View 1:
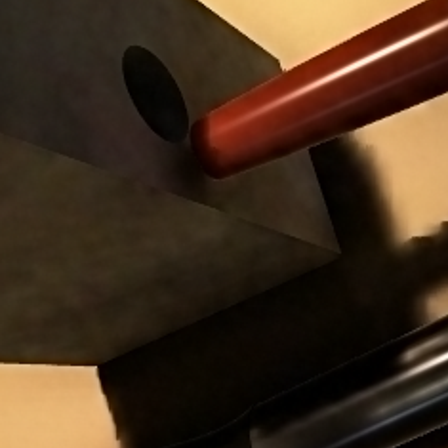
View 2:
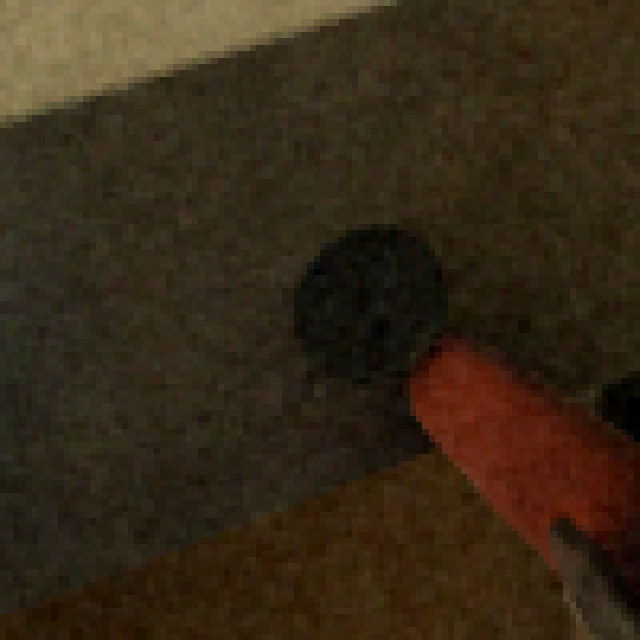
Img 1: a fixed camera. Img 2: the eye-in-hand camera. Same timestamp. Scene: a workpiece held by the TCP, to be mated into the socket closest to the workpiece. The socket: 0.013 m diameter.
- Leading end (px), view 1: (204, 152)
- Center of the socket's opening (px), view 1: (156, 93)
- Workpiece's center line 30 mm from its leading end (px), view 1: (435, 47)
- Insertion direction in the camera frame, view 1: [-0.86, 0.45, 0.24]
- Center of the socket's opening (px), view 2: (371, 305)
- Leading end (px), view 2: (449, 380)
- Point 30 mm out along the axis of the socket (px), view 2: (495, 428)
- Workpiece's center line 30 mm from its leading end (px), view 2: (605, 511)
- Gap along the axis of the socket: 2 mm
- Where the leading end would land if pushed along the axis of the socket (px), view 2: (442, 373)
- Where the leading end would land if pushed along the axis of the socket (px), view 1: (191, 158)
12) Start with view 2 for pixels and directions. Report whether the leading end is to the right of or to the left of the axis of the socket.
Right
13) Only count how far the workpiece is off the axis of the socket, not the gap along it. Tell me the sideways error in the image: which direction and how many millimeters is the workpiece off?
Right, 6 mm
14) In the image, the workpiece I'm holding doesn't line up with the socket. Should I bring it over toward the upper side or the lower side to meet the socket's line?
upper
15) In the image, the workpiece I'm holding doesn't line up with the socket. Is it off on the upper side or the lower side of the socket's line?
lower
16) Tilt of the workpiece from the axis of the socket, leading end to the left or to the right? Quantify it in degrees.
Left, 3°
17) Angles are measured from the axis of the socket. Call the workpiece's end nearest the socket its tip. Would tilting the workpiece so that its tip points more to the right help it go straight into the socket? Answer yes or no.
yes
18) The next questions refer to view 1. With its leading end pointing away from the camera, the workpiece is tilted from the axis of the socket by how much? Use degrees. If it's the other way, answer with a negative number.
-2
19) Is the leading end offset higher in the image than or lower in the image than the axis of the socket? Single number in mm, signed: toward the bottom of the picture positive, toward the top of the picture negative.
9
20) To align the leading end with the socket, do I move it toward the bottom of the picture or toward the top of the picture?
Up
